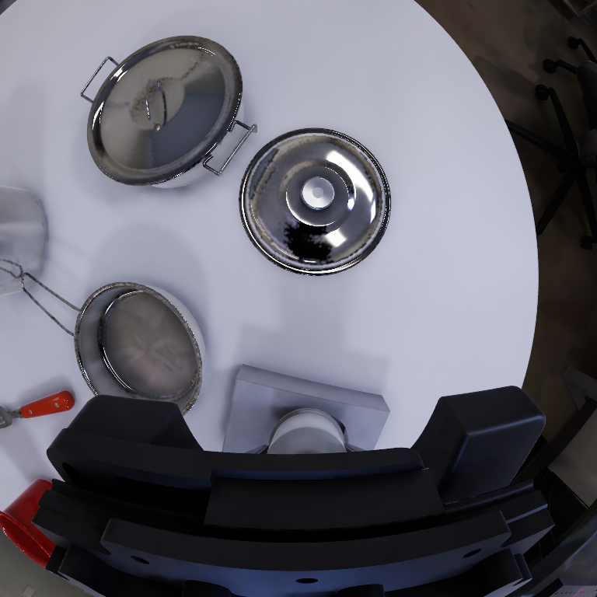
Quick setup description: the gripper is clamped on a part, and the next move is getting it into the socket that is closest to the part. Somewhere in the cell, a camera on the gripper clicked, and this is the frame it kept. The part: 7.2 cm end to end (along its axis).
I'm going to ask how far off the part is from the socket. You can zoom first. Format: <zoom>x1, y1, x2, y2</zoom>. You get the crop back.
<zoom>230, 370, 370, 510</zoom>
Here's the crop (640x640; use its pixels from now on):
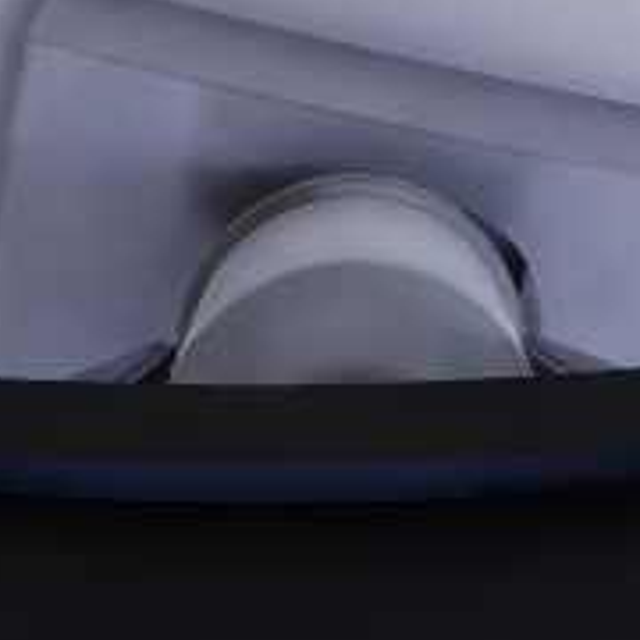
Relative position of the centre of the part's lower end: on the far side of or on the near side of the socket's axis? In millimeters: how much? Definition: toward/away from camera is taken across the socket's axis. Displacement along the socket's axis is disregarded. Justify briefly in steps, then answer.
Leading end at x=349, y=345, socket at x=378, y=335
Gap along the axis ≈ 12.4 mm
Pushed straight in, it lands at x=348, y=293
Its miss has a component of 43.5 px to the near side
Scale that way ≈ 5.59 px/mm
Offset = 43.5 / 5.59 = 7.8 mm
Answer: near side, 7.8 mm
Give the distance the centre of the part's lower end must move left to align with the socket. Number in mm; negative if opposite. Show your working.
Leading end at x=349, y=345, socket at x=378, y=335
Gap along the axis ≈ 12.4 mm
Pushed straight in, it lands at x=348, y=293
Its miss has a component of 28.0 px left
Scale that way ≈ 7.13 px/mm
Offset = 28.0 / 7.13 = 3.9 mm
Answer: -3.9
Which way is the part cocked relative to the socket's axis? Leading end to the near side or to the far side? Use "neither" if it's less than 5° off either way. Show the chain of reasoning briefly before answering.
If it were straight, the part would be seen about 37° from end-on
It's seen about 12° from end-on
Its tail end leans 37 - 12 = 25° to the near side, so its leading end points to the far side
Answer: far side
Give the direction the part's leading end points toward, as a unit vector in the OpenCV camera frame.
[0.01, 0.26, 0.96]
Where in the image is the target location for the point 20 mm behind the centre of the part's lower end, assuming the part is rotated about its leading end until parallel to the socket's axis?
x=353, y=440
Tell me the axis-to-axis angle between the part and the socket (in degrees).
24°
